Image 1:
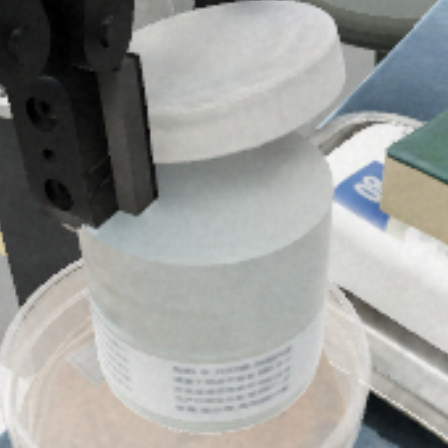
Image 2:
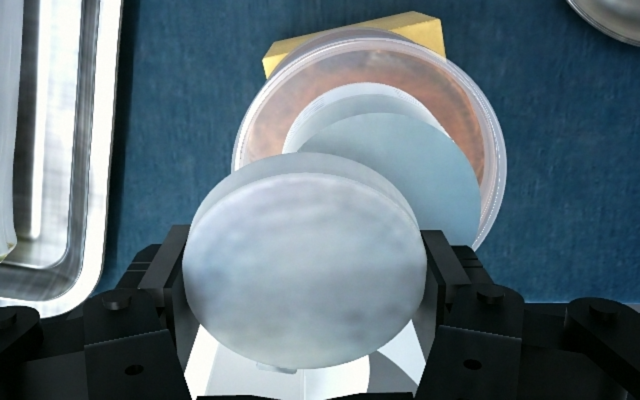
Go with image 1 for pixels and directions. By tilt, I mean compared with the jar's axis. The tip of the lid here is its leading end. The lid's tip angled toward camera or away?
toward
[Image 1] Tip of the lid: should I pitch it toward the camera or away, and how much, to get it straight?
Away, 6°
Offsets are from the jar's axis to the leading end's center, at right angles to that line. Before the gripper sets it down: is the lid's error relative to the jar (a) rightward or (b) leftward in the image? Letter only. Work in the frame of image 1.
a
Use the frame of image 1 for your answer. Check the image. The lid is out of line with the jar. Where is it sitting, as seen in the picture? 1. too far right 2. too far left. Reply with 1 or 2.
1
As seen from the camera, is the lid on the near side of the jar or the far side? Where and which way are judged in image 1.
far
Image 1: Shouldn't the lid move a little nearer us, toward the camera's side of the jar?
Yes
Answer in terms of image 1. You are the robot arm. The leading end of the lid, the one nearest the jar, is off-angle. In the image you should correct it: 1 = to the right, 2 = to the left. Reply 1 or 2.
2
